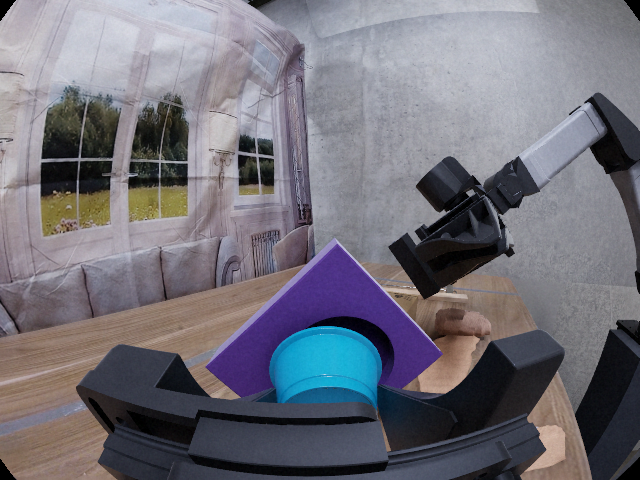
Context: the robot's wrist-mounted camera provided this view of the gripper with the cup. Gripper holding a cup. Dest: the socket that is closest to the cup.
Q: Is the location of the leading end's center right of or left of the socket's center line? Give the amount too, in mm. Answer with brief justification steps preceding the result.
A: Leading end at [325, 372], socket at [341, 364]
Gap along the axis ≈ 8.8 mm
Pushed straight in, it lands at [325, 365]
Its miss has a component of 15.9 px left
Scale that way ≈ 1.43 px/mm
Offset = 15.9 / 1.43 = 11.1 mm
Final answer: Left, 11.1 mm
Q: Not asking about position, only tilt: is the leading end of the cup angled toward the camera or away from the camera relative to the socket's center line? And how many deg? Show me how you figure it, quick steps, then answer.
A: If it were straight, the cup would be seen about 35° from end-on
It's seen about 41° from end-on
Its tail end leans 41 - 35 = 6° away from the camera, so its leading end points toward the camera
Final answer: Toward, 6 deg
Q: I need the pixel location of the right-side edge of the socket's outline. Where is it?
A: [394, 358]
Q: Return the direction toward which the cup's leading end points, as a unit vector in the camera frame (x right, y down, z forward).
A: [-0.01, -0.21, 0.98]
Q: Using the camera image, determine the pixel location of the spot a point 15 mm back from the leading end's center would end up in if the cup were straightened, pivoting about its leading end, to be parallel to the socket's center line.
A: [326, 385]
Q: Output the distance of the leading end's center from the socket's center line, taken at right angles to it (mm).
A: 11.1 mm
